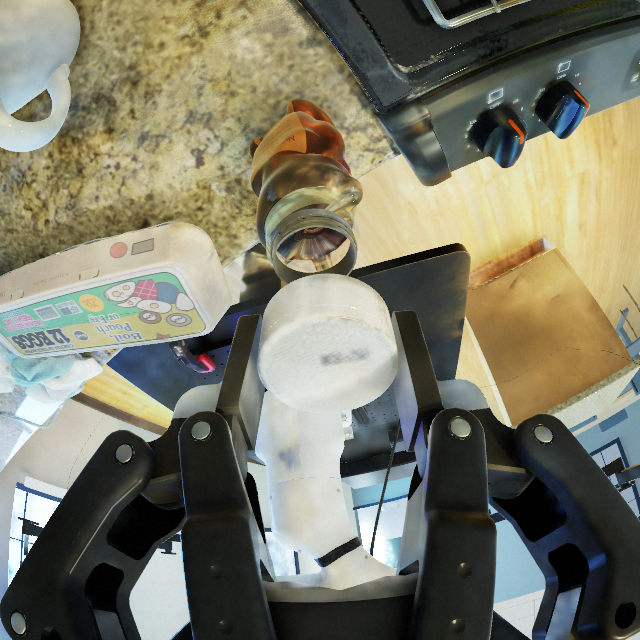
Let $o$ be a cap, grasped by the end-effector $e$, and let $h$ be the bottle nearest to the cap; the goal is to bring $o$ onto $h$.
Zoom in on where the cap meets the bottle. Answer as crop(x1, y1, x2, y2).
crop(170, 170, 450, 450)
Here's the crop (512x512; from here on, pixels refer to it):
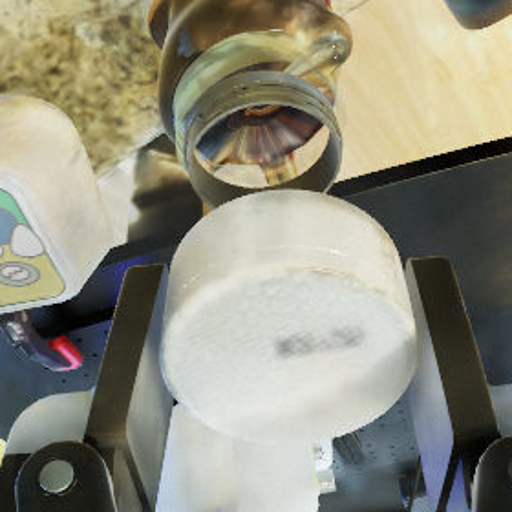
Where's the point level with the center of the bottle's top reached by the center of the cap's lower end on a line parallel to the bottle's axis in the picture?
x=265, y=166
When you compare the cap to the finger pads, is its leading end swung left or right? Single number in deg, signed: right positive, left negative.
0
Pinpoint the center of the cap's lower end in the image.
x=286, y=290
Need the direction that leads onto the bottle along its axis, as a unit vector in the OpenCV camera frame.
[-0.11, -0.77, 0.63]
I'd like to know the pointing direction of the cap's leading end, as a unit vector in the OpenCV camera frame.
[-0.01, -0.61, 0.79]
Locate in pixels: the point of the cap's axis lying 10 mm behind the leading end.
x=287, y=329
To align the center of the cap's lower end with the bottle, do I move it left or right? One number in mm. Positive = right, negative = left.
0
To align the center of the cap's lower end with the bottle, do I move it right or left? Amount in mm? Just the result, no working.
0 mm
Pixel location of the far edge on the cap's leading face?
x=297, y=370
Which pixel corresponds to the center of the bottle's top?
x=265, y=165
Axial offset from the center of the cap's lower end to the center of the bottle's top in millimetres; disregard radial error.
34 mm
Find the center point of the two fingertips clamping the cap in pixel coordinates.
x=287, y=302
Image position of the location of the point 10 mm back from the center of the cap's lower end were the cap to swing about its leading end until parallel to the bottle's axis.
x=293, y=338
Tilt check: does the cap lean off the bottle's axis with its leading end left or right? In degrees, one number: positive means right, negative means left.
4
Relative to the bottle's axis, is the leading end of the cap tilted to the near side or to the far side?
far side
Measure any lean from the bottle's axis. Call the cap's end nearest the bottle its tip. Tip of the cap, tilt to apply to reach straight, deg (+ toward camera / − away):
13°
